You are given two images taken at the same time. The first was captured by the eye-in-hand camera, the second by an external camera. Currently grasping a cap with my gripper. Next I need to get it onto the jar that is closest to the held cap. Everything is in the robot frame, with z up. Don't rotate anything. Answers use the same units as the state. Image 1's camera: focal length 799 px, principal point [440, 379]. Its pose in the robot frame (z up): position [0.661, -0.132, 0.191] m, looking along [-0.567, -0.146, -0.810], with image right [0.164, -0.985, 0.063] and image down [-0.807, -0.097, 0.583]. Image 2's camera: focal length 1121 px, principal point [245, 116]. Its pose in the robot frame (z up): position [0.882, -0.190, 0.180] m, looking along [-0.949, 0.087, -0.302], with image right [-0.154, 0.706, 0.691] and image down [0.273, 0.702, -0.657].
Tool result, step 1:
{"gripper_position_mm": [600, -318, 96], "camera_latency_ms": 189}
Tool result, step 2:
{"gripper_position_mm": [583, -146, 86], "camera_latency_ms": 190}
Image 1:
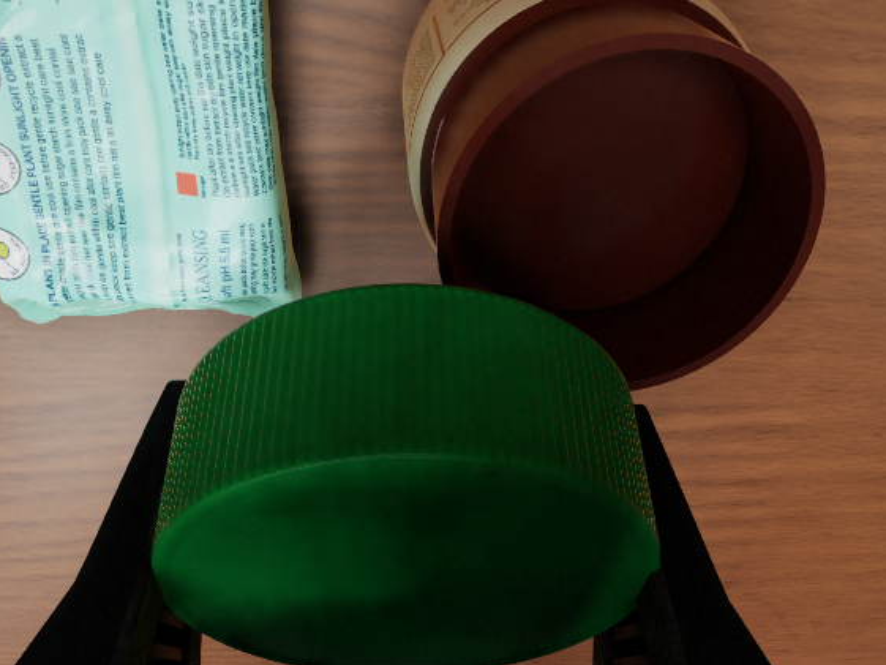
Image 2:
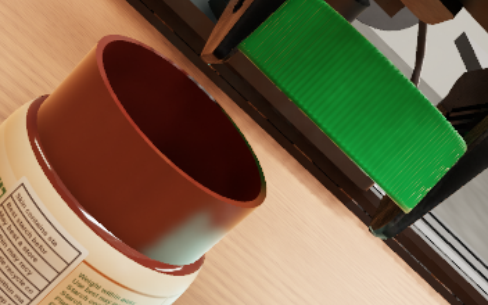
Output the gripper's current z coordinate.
86 mm
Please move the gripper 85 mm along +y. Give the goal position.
[583, -61, 86]
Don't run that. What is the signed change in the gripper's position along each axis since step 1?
[-17, 172, -10]
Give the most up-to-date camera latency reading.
190 ms
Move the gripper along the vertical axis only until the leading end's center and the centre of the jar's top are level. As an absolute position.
[583, -146, 71]
